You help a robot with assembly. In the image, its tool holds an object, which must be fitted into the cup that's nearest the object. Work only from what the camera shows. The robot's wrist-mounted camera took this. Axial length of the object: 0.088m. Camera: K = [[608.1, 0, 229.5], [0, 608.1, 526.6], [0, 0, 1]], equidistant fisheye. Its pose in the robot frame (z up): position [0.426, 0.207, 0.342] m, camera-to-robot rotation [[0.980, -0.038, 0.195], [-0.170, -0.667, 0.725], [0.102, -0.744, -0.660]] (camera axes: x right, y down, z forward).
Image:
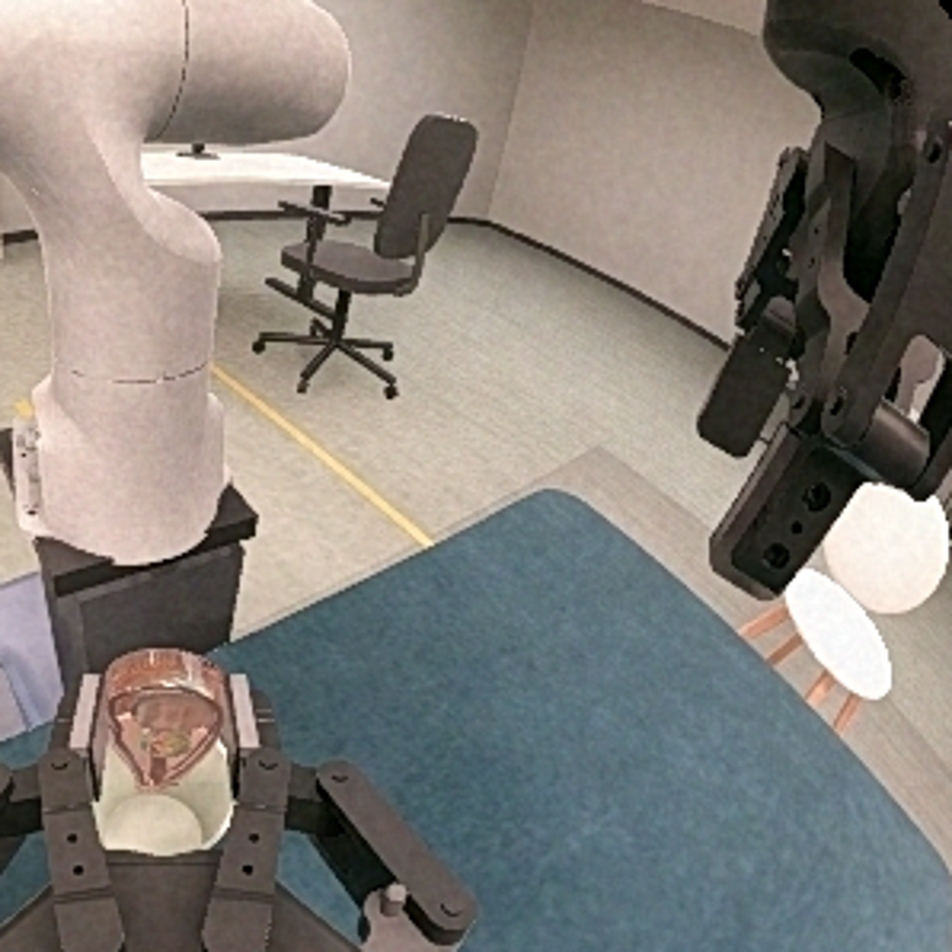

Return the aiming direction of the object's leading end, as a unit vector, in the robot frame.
[-0.06, 0.02, -1.00]

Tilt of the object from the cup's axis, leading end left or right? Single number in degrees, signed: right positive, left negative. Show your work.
Leading end at (149, 781)
50 mm back along its center line: (156, 725)
If it were straight, that would be at (148, 723)
The difference has a component of 8.2 px right
At about 2.88 px/mm, that's 8.2 / 2.88 = 2.8 mm
Its top leans asin(2.8 / 50) = 3° that way, so its leading end points left
Final answer: -3

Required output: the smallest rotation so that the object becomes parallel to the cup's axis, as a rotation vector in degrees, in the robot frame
[-1, -3, 0]

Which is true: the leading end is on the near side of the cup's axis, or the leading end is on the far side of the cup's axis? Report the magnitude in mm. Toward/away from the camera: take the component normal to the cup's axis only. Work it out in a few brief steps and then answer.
Leading end at (149, 781), cup at (151, 784)
Gap along the axis ≈ 14.6 mm
Pushed straight in, it lands at (149, 795)
Its miss has a component of 10.8 px to the near side
Scale that way ≈ 2.04 px/mm
Offset = 10.8 / 2.04 = 5.3 mm
Final answer: near side, 5.3 mm

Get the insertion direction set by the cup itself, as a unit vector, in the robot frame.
[0.00, 0.00, -1.00]
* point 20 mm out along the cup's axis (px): (151, 765)
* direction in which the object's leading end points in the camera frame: [-0.16, 0.73, 0.66]
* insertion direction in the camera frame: [-0.10, 0.74, 0.66]
